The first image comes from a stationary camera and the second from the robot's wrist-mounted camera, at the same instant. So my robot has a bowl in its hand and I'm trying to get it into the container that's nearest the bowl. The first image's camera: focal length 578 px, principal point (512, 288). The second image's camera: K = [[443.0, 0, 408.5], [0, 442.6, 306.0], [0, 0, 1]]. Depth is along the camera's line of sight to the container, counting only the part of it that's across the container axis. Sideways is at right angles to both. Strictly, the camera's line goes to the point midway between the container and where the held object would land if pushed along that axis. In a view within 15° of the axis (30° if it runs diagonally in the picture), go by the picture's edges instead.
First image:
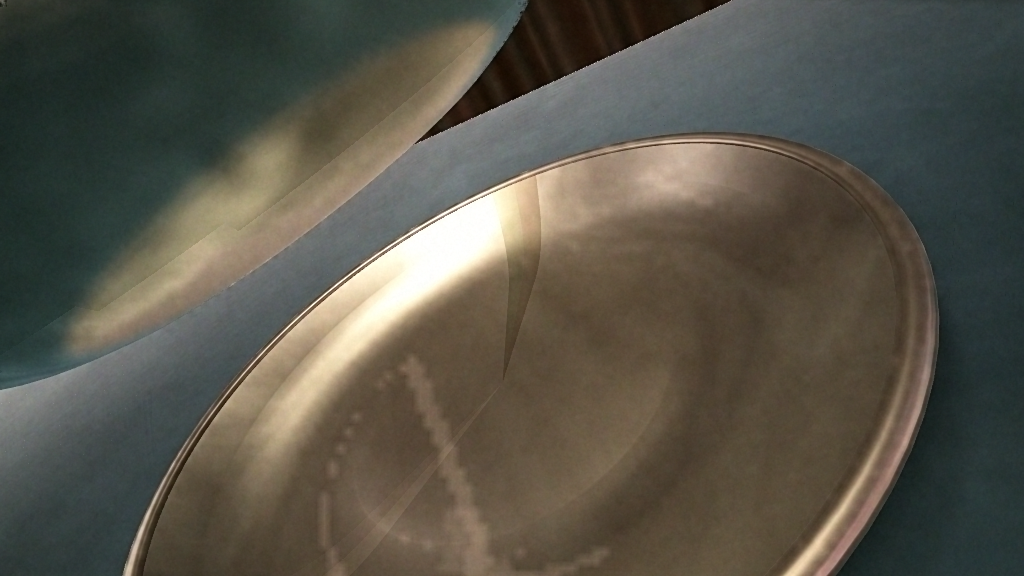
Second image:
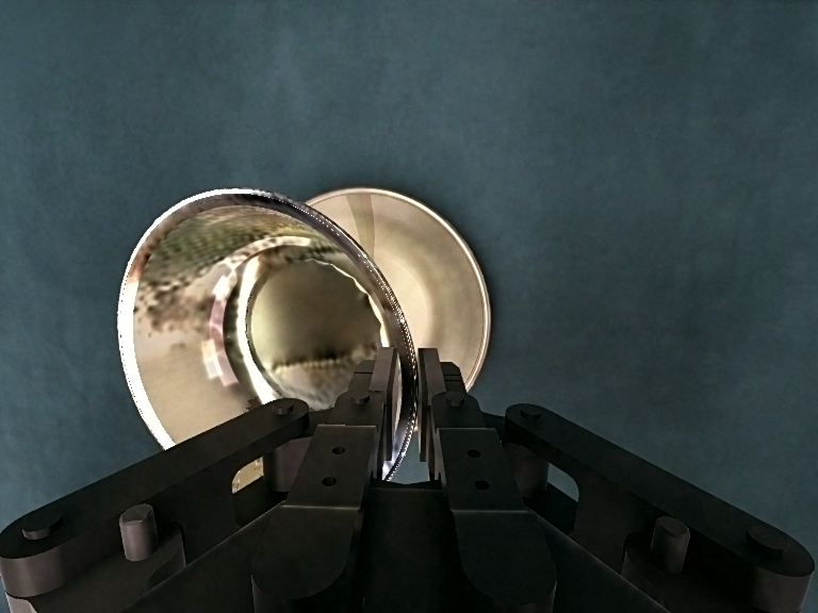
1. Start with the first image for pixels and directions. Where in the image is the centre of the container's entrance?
(467, 328)
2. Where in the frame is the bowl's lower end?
(296, 175)
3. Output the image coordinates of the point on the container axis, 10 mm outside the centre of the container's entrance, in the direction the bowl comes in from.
(439, 286)
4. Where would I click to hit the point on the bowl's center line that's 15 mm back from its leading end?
(222, 89)
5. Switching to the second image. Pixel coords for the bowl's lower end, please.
(312, 336)
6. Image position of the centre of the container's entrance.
(360, 318)
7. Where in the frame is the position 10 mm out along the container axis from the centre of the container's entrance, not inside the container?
(353, 321)
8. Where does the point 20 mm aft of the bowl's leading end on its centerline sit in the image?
(287, 349)
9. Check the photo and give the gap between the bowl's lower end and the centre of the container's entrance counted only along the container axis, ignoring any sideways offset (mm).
36.9
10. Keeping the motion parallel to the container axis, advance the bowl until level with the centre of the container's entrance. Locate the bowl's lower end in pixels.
(344, 320)
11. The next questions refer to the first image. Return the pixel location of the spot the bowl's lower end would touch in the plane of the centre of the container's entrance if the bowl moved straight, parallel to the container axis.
(421, 349)
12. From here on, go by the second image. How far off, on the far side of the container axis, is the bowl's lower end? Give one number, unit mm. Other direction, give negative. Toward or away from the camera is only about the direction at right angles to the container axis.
9.1
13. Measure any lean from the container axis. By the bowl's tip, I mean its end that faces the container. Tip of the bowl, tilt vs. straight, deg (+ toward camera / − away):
5°
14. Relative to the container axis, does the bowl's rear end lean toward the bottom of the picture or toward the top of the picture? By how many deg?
1 degree down
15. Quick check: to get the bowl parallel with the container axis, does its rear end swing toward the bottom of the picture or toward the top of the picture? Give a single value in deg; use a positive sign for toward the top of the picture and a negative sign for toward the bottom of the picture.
1
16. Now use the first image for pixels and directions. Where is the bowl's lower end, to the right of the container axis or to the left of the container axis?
left
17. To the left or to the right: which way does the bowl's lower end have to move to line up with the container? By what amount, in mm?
8.8 mm right
